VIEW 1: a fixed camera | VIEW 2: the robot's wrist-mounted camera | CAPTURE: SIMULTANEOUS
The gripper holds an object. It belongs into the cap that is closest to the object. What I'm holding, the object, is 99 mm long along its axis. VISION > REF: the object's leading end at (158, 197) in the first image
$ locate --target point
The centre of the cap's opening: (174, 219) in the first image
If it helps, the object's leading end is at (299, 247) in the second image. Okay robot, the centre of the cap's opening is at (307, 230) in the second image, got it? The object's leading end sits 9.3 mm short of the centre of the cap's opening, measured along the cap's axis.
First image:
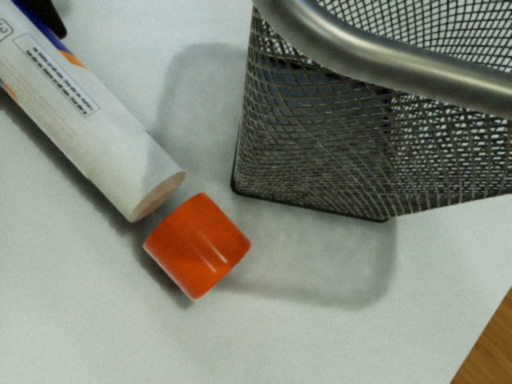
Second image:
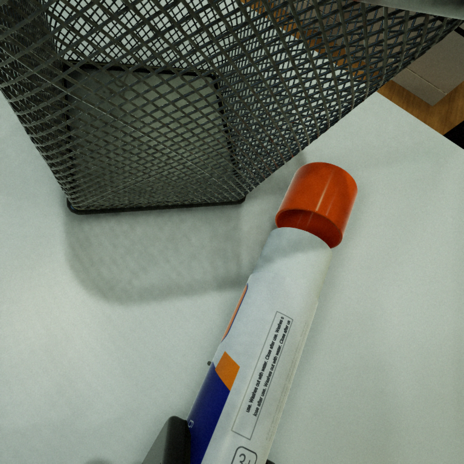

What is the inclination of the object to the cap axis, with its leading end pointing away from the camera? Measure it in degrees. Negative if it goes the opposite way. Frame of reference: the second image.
0
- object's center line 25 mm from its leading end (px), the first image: (109, 144)
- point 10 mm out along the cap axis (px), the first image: (155, 198)
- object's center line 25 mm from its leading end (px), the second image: (276, 305)
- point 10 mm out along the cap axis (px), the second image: (299, 250)
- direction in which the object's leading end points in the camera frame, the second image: [0.40, -0.80, 0.45]
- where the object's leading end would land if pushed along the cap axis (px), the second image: (307, 227)
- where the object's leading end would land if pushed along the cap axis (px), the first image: (176, 216)

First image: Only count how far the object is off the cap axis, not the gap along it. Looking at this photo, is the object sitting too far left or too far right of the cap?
It's sitting too far right.

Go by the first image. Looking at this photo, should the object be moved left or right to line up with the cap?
It should be moved left.
